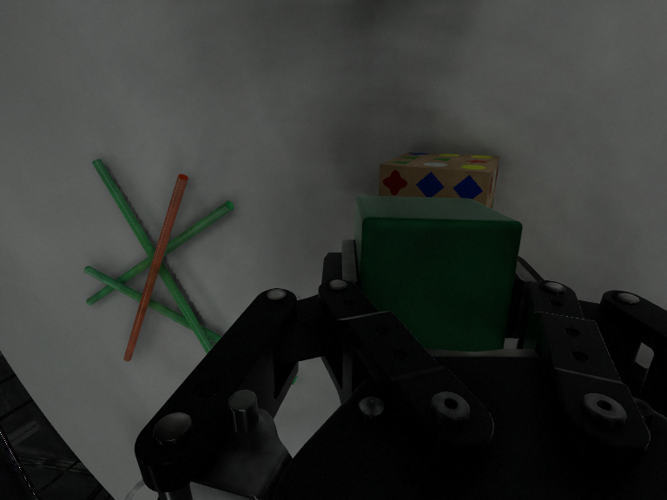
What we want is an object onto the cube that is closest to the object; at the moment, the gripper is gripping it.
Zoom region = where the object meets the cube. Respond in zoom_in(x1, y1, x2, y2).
zoom_in(300, 110, 570, 380)
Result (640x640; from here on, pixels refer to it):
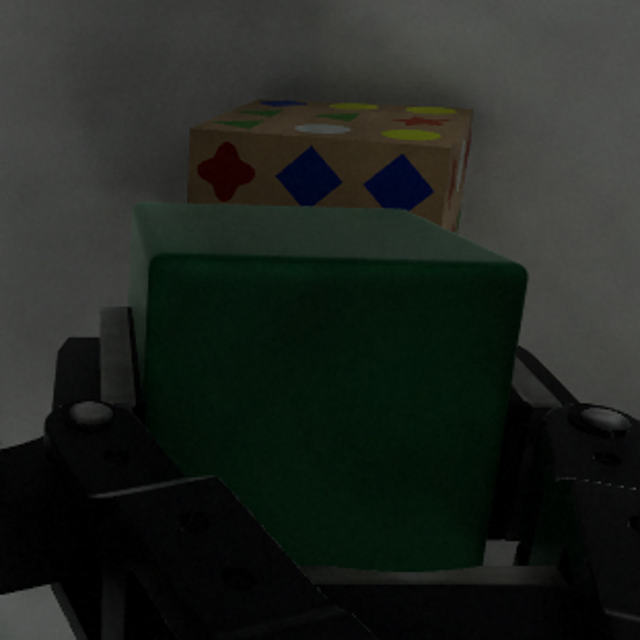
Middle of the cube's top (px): [303, 262]
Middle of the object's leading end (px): [259, 337]
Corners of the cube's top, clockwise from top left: [187, 128], [454, 144], [421, 397], [180, 358]
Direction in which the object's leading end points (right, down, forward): [0.00, -0.28, 0.96]
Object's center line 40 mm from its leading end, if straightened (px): [190, 425]
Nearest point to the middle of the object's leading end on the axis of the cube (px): [264, 309]
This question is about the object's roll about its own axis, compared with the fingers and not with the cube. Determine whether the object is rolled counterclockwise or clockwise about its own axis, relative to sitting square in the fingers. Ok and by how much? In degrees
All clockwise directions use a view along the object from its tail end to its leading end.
Clockwise, 1 degree
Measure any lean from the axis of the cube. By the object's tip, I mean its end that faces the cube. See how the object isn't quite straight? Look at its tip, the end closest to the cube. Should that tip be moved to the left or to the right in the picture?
Right
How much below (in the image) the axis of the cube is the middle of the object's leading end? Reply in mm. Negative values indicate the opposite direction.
+5.5
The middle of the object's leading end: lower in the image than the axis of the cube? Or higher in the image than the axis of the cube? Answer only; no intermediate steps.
Lower
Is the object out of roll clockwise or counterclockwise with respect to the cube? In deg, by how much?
Clockwise, 1 degree
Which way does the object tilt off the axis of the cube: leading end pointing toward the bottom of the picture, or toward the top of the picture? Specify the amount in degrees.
Down, 5 degrees
